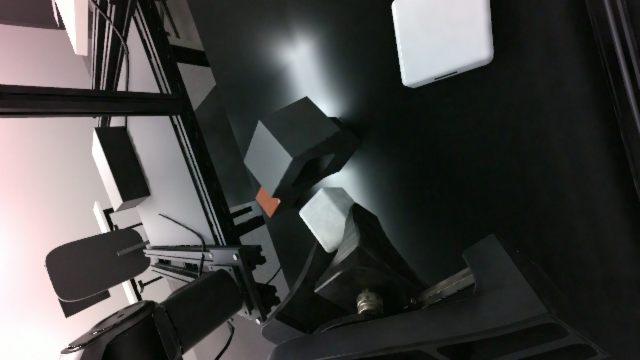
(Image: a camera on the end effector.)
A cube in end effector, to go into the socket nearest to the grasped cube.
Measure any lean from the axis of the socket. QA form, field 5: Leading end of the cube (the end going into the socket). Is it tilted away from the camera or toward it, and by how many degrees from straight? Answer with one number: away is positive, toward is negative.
4.0°
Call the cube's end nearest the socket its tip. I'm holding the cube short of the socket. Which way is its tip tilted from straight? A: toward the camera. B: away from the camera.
B
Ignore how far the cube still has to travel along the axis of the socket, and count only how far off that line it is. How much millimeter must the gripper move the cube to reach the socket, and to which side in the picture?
10.4 mm to the right
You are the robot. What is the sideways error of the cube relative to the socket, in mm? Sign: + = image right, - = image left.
-10.4 mm
